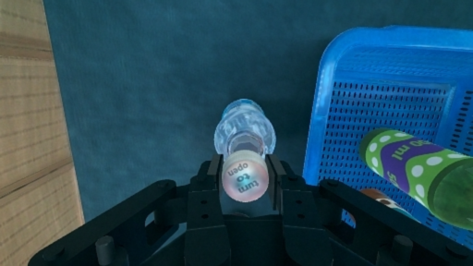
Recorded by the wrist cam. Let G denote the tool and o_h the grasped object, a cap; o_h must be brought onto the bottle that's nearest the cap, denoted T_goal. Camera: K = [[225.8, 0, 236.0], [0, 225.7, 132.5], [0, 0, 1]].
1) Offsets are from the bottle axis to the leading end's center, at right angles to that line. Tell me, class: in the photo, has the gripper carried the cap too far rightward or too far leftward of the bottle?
It has carried it too far leftward.

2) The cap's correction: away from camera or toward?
Toward the camera.

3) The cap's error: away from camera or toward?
Away from the camera.

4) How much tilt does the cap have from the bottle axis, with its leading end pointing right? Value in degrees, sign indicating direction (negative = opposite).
-1

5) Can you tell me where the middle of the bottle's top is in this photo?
(246, 155)

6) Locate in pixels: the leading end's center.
(244, 170)

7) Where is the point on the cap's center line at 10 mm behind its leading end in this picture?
(245, 177)

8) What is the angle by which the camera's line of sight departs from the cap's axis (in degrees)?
23

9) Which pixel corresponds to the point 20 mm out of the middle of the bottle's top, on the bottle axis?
(246, 165)

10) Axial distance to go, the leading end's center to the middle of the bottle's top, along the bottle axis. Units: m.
0.0252 m

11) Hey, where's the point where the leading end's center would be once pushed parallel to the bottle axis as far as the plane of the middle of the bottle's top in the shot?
(243, 157)
